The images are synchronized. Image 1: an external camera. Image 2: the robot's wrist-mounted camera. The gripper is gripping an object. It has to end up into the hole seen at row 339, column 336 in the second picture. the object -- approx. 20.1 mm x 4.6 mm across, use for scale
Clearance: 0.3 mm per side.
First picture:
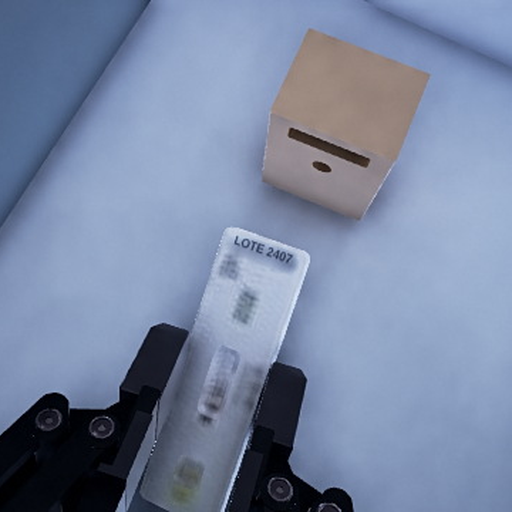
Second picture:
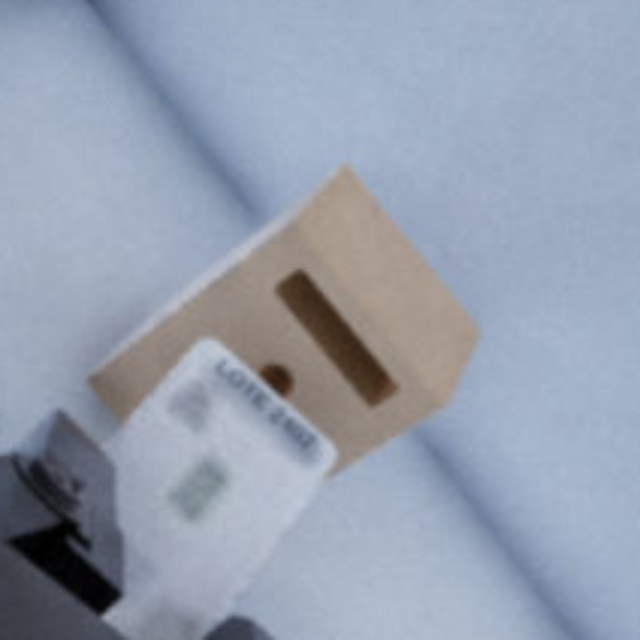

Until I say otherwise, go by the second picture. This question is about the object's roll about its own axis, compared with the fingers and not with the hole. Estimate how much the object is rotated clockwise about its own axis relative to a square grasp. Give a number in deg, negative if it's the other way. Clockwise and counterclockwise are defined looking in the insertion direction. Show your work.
Across its leading end, its midline runs from (201, 339) to (334, 458)
Square in the fingers, that would run from (209, 332) to (325, 463)
So it's rolled about 11° counterclockwise
So: -11

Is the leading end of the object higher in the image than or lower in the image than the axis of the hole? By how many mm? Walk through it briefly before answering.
Leading end at (268, 398), hole at (336, 339)
Gap along the axis ≈ 28.1 mm
Pushed straight in, it lands at (337, 302)
Its miss has a component of 36.8 px up in the image
Scale that way ≈ 7.04 px/mm
Offset = 36.8 / 7.04 = 5.2 mm
So: 5.2 mm higher

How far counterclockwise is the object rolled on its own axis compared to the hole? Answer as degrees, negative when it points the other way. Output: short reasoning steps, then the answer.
Across its leading end, its midline runs from (201, 339) to (334, 458)
Matched to the hole, that would run from (208, 333) to (326, 462)
So it's rolled about 10° counterclockwise
So: 10

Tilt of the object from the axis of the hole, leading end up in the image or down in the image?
up

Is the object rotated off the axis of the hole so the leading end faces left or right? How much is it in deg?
13° right

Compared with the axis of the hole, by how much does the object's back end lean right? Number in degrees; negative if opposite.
-13
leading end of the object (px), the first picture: (269, 239)
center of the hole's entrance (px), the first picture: (328, 147)
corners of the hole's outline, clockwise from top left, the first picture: (289, 126), (371, 159), (366, 168), (287, 136)
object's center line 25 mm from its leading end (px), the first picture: (234, 343)
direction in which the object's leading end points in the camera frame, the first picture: [0.31, -0.94, -0.11]
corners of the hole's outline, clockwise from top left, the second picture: (271, 288), (301, 267), (401, 390), (370, 409)
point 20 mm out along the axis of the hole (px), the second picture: (289, 407)
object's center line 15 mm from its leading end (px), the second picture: (194, 489)
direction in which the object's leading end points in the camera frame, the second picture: [0.55, -0.64, 0.55]
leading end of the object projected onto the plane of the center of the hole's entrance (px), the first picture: (315, 134)
